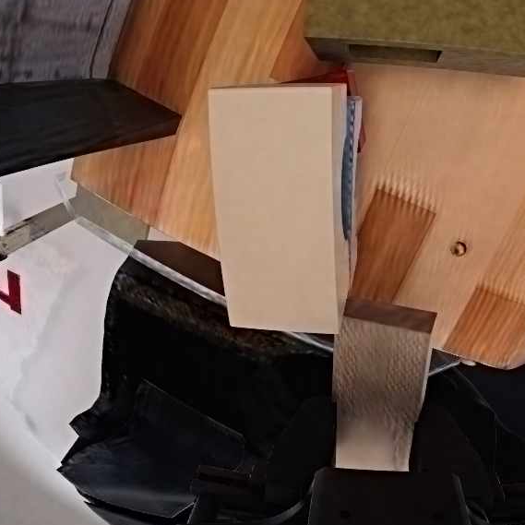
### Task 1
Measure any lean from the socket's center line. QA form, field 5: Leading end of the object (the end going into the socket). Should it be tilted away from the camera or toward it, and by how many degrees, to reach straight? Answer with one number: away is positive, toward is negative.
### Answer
11°
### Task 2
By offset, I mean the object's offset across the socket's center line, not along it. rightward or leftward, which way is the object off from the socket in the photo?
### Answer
rightward
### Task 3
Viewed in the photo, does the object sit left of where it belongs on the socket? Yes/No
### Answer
No
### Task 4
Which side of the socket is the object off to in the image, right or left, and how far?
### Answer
Right, 4.3 mm
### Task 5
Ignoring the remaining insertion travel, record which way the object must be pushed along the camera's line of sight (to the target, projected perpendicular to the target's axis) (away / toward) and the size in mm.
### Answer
Away, 14.8 mm
